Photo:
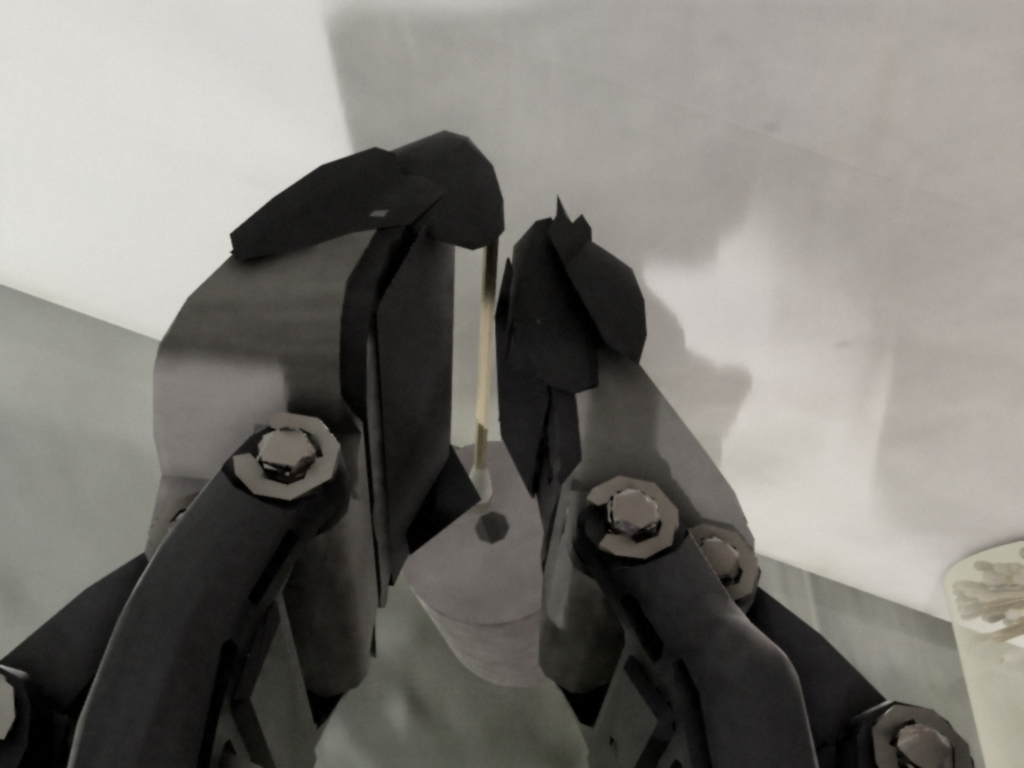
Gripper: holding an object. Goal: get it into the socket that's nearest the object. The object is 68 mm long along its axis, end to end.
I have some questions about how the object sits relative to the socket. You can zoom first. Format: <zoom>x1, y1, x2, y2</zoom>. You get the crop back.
<zoom>360, 440, 570, 650</zoom>
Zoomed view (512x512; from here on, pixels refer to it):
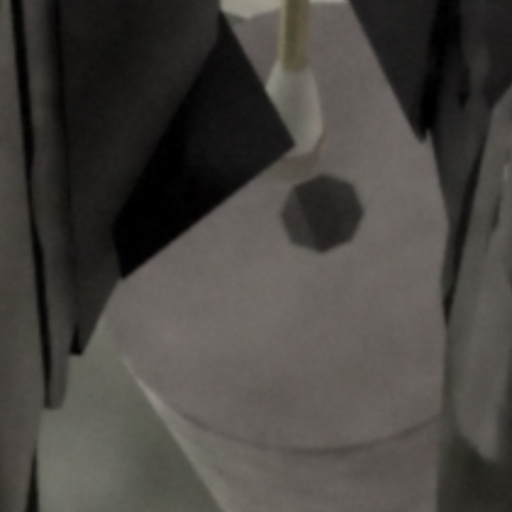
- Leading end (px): [287, 168]
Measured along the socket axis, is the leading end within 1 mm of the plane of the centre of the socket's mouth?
No
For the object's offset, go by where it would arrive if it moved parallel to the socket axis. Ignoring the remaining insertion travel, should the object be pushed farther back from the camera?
Yes.
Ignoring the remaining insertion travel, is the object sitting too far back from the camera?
No.
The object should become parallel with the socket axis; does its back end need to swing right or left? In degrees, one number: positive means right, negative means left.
-14
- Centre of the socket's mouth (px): [322, 213]
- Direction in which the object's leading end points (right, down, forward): [-0.06, 0.68, 0.73]
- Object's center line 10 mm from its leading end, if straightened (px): [266, 113]
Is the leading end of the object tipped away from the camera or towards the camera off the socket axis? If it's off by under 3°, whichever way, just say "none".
Towards
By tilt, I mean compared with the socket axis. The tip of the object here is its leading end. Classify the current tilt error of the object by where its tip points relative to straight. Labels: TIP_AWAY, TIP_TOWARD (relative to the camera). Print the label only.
TIP_TOWARD
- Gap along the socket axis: 17.0 mm
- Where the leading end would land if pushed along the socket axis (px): [318, 250]
